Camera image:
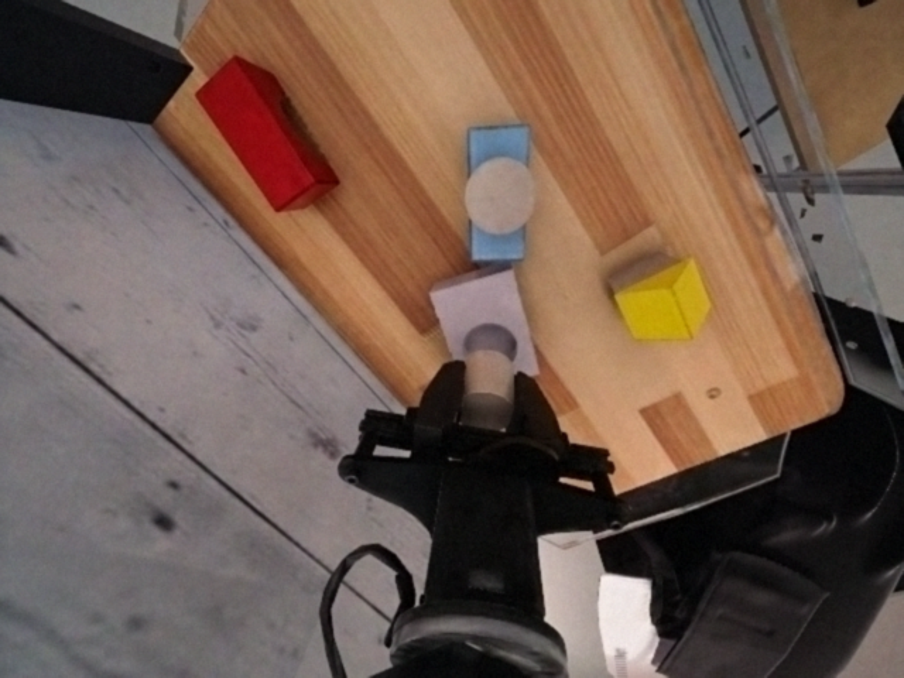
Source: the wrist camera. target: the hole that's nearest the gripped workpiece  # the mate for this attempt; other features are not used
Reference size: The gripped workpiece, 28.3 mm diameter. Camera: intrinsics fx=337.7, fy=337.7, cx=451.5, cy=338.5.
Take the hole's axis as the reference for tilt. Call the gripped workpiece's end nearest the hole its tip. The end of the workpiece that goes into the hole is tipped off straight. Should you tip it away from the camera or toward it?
away
